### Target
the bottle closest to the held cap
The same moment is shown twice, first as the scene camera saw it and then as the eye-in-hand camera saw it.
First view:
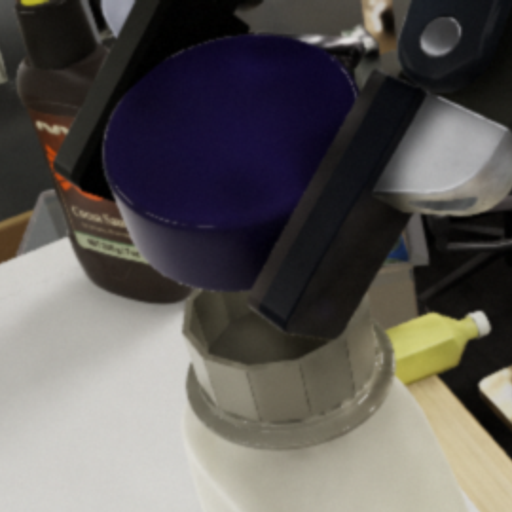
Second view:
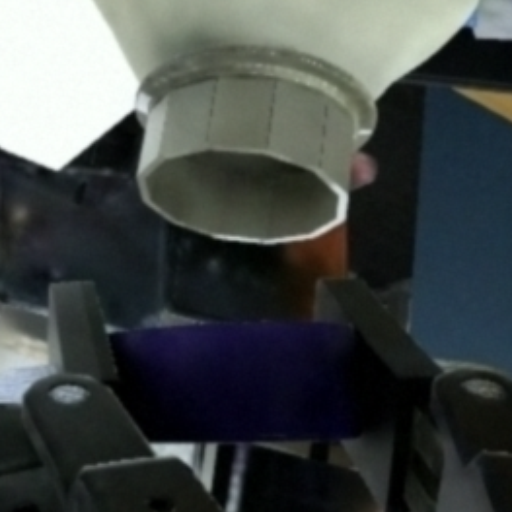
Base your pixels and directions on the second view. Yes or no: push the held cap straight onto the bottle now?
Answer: No. Tilt the held cap's rear end 12.0° left and 14.1° closer to the camera, pivoting on its leading end. Then guide it straight on.
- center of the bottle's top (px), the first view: x=273, y=303
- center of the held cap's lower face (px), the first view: x=244, y=192
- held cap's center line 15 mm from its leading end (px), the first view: x=227, y=131
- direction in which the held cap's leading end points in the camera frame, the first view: [0.24, 0.52, 0.82]
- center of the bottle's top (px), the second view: x=239, y=198
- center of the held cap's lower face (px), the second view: x=217, y=332
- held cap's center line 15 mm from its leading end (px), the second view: x=224, y=428
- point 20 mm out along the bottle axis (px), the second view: x=224, y=307
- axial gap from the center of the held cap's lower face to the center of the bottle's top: 24.4 mm
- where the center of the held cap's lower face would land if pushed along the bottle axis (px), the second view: x=237, y=198
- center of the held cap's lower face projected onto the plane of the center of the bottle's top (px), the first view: x=272, y=302
